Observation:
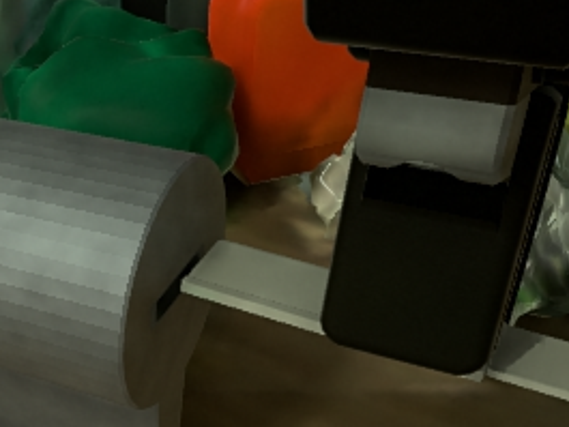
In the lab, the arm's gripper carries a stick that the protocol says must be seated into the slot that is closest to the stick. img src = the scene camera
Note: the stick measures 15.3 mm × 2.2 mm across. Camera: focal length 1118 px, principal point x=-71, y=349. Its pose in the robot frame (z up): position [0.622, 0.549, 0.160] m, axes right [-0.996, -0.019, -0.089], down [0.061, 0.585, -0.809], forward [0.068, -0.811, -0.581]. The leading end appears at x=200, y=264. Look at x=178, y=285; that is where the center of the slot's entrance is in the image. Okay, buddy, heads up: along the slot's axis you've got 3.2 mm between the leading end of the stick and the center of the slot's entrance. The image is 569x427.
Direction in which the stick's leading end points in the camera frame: [-0.83, -0.31, 0.47]
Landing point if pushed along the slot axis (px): x=181, y=259
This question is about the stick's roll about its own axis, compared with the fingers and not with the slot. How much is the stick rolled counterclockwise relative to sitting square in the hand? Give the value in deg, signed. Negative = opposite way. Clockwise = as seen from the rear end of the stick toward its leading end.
13
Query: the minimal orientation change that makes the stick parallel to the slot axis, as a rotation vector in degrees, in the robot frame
[2, 2, 1]
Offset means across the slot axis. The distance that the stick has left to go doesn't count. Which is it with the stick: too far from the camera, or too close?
Too close to the camera, 2 mm.
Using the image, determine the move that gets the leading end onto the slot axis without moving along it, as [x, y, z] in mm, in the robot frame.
[0.4, 0.6, -4.5]
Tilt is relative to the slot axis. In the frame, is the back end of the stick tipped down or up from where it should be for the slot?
down
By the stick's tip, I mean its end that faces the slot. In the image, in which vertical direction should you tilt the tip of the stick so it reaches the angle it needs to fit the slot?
Down
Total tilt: 3 degrees
